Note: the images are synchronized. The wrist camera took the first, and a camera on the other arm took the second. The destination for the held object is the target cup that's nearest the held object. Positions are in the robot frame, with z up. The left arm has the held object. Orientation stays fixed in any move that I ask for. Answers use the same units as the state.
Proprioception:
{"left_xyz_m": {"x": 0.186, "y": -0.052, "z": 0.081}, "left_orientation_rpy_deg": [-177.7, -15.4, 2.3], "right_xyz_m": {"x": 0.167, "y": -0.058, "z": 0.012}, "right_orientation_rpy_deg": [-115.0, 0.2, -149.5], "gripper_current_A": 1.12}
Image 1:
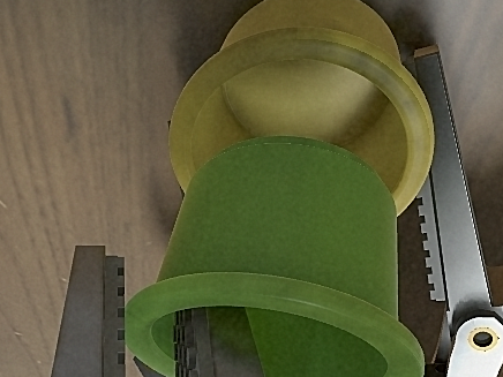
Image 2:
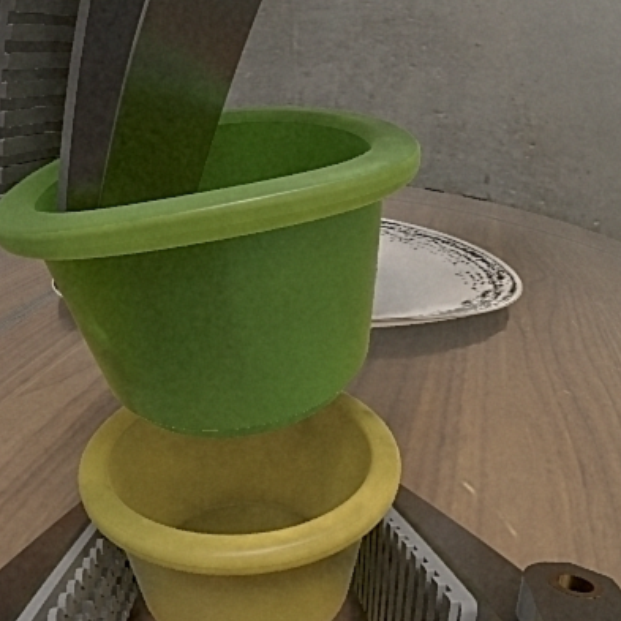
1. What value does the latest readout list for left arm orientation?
[-177.7, -15.4, 2.3]

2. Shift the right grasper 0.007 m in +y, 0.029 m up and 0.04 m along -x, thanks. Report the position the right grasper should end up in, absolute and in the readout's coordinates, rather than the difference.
{"x": 0.127, "y": -0.051, "z": 0.041}

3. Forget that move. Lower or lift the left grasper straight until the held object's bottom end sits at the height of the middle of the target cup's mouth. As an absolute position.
{"x": 0.186, "y": -0.052, "z": 0.066}
